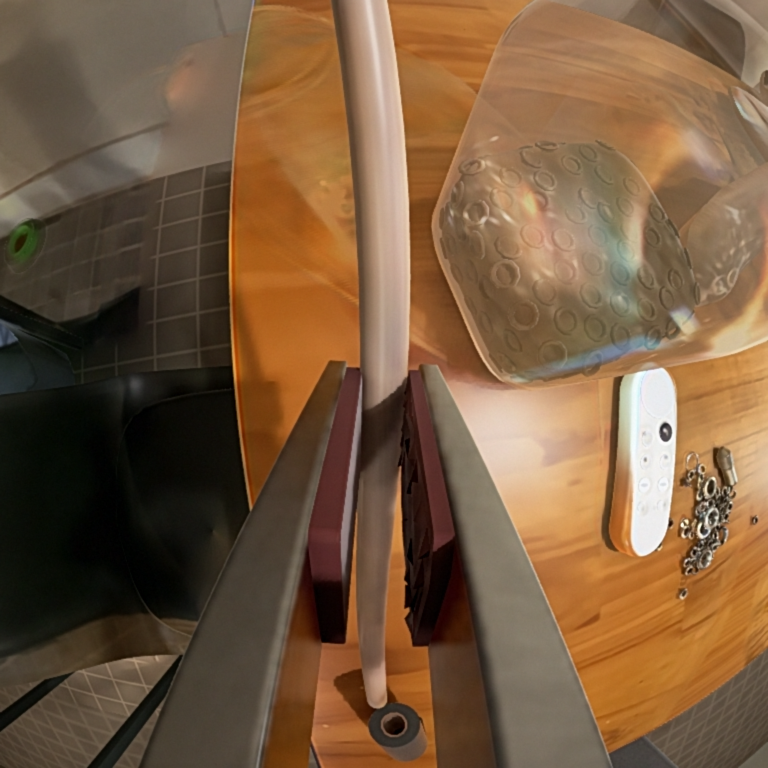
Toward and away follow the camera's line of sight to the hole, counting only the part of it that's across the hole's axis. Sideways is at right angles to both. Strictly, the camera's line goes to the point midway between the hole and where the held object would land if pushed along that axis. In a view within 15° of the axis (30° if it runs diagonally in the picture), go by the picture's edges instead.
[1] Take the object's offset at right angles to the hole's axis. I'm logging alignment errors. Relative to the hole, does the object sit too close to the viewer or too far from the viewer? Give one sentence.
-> It sits too far from the viewer.

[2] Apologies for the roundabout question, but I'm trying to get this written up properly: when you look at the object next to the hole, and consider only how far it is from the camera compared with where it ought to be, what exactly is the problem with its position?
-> It's too far from the camera

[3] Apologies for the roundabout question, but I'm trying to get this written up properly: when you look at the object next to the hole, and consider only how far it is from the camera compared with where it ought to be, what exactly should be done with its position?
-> Move it closer to the camera

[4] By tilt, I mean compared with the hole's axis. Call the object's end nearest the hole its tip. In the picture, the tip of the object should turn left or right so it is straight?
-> right

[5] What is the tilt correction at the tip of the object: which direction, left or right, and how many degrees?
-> Right, 7.1°
